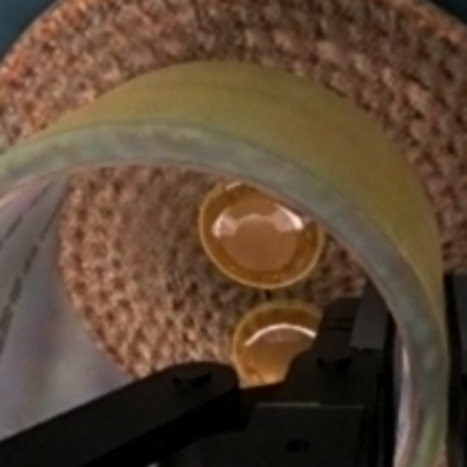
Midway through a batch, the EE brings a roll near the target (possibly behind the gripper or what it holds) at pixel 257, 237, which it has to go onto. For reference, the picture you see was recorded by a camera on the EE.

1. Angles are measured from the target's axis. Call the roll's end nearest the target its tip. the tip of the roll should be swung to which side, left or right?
right

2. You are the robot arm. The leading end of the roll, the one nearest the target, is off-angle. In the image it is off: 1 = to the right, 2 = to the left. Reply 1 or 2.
2

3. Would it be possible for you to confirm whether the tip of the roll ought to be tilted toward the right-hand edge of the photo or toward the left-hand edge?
It ought to be tilted toward the right-hand edge.

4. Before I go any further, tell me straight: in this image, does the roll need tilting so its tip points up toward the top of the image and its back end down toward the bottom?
Yes
